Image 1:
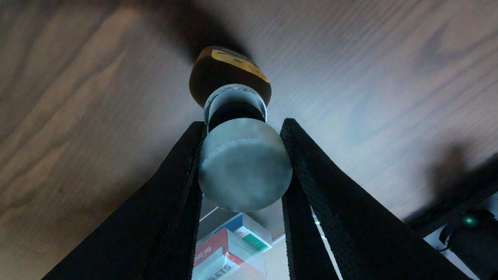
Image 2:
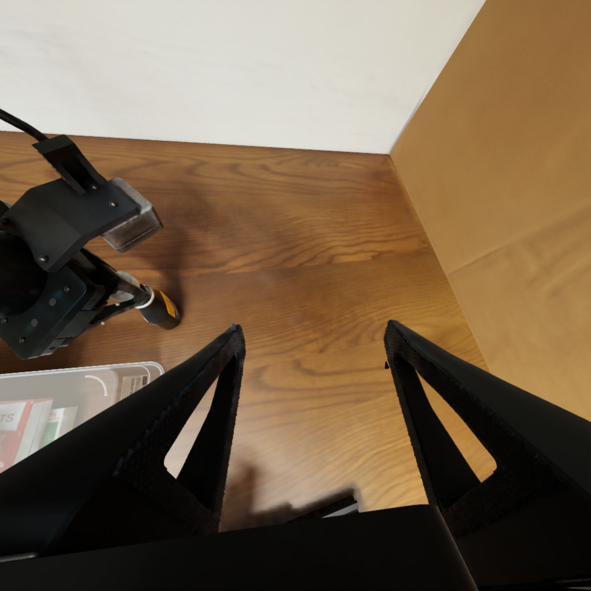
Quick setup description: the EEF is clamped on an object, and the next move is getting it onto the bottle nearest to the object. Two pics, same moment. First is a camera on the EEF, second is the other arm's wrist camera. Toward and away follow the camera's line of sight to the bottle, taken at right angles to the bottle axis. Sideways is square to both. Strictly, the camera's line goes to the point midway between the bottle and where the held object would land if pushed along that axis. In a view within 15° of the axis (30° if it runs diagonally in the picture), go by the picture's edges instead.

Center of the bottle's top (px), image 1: x=237, y=129
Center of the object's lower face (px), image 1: x=243, y=156
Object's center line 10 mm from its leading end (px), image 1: x=245, y=172
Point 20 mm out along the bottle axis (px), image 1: x=241, y=154
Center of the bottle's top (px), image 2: x=133, y=292
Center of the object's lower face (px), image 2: x=124, y=288
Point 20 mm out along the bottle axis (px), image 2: x=124, y=285
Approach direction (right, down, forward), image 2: [-0.20, 0.34, 0.92]
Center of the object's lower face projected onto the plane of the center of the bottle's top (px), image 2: x=132, y=294
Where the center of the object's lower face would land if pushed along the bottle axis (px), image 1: x=239, y=134

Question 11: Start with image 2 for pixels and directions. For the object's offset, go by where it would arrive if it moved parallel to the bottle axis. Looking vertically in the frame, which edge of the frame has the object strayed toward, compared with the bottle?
The bottom edge

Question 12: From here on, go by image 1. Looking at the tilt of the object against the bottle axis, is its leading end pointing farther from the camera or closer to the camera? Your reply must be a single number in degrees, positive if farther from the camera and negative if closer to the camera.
0
